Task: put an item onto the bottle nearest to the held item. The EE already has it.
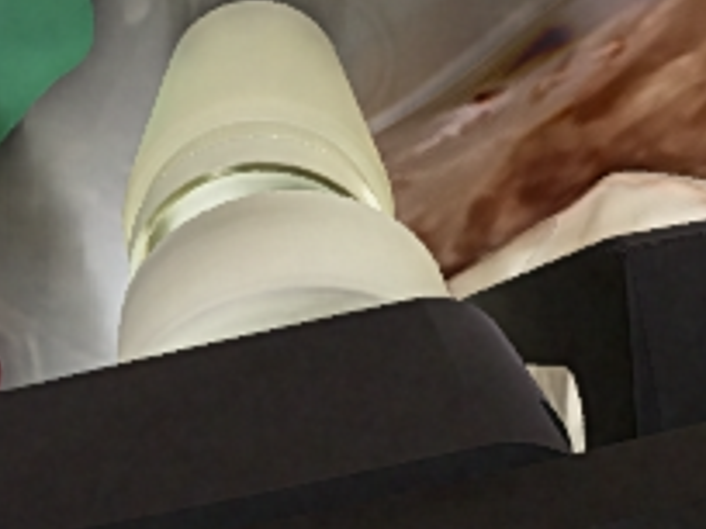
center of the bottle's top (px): [260, 287]
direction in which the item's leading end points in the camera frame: [-0.14, -0.67, 0.73]
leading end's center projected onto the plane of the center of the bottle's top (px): [280, 275]
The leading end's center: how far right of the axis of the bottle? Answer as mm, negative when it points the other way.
3.9
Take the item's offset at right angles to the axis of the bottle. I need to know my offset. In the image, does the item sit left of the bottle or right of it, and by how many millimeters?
Right of it, 3.9 mm
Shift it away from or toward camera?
Away
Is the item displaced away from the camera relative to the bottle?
No
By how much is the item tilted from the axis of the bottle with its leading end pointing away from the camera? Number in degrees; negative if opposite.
-7
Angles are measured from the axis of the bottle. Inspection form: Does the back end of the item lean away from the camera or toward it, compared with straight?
The back end leans 7° away from the camera.
